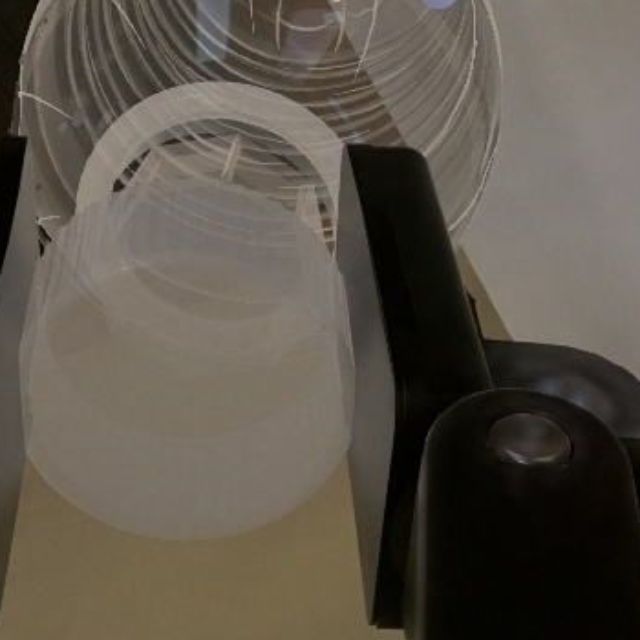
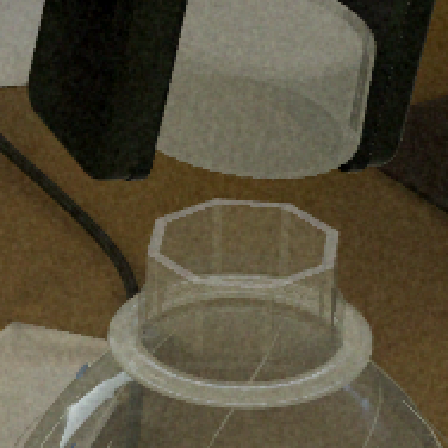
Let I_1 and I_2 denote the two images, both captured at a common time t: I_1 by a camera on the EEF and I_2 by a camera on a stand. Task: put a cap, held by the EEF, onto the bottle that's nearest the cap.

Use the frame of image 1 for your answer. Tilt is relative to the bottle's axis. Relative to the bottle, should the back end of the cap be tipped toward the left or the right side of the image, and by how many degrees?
Toward the left side, 8 degrees

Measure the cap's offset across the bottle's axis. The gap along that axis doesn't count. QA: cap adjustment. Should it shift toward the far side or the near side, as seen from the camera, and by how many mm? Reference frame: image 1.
Far side, 2.8 mm

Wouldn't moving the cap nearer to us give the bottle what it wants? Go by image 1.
No
